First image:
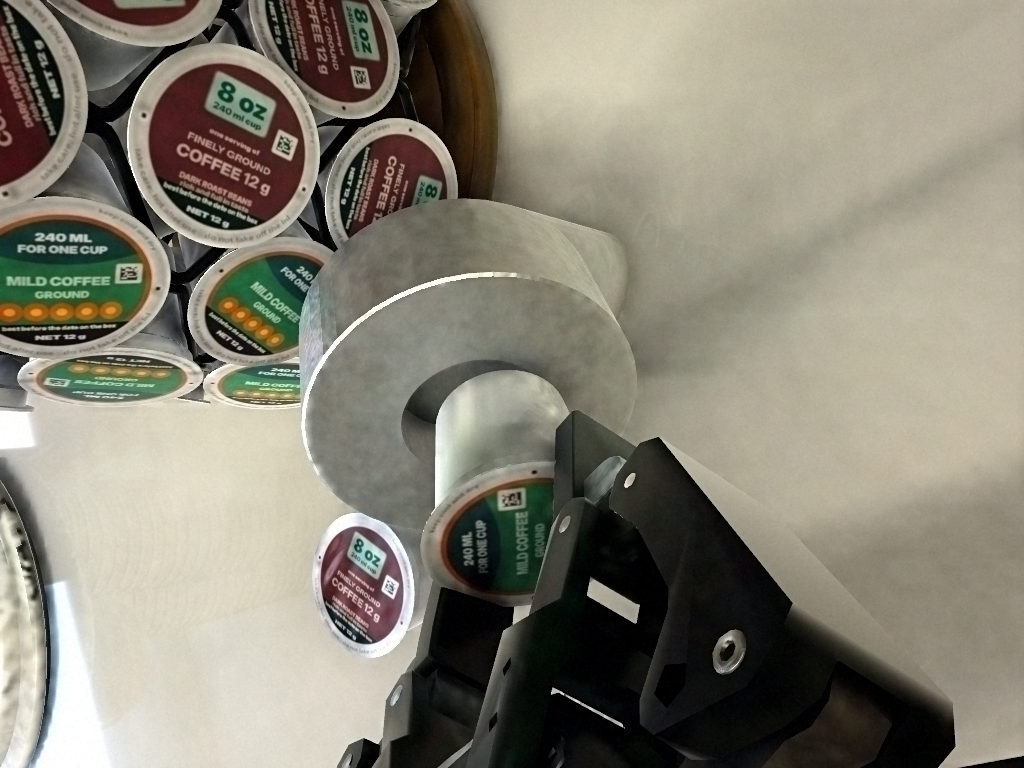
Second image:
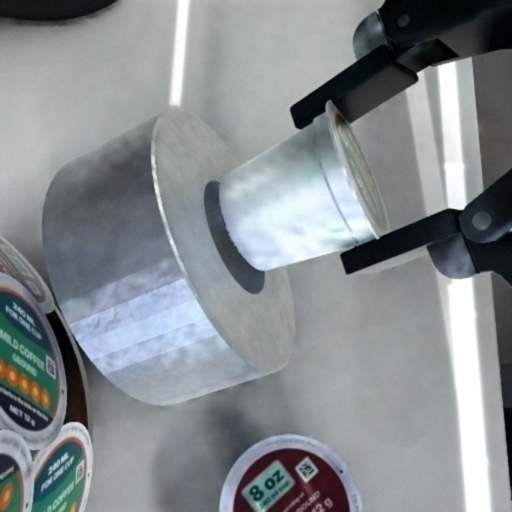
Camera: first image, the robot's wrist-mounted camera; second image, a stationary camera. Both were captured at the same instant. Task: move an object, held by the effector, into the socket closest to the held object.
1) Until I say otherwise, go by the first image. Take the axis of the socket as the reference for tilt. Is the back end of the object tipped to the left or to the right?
left
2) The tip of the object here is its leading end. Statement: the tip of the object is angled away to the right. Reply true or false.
true
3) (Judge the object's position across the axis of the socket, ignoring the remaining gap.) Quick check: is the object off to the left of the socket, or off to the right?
It's off to the right.
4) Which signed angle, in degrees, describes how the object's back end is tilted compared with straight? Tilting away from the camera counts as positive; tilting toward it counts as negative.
-2°
